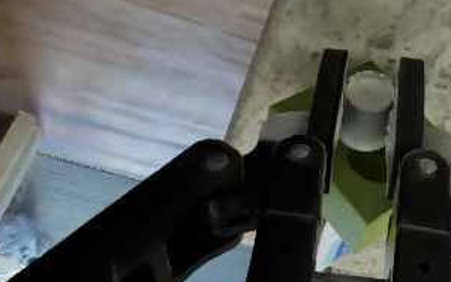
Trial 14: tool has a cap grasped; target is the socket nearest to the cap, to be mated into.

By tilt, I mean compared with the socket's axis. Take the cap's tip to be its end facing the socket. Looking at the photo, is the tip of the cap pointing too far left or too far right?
It's pointing too far right.
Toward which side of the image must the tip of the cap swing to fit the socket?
Left
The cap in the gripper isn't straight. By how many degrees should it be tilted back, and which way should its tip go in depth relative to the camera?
7°, tip toward the camera
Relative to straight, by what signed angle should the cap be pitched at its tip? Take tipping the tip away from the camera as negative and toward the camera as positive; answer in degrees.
+7°
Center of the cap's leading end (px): (365, 127)
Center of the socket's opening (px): (377, 155)
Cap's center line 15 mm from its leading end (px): (369, 97)
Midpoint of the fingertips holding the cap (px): (371, 77)
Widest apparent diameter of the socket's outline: 65 px
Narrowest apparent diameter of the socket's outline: 51 px
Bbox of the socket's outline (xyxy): [345, 129, 408, 182]
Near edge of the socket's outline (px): (367, 180)
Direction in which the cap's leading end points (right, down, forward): [-0.08, 0.61, 0.79]
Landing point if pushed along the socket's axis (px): (357, 146)
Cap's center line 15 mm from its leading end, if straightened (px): (376, 95)
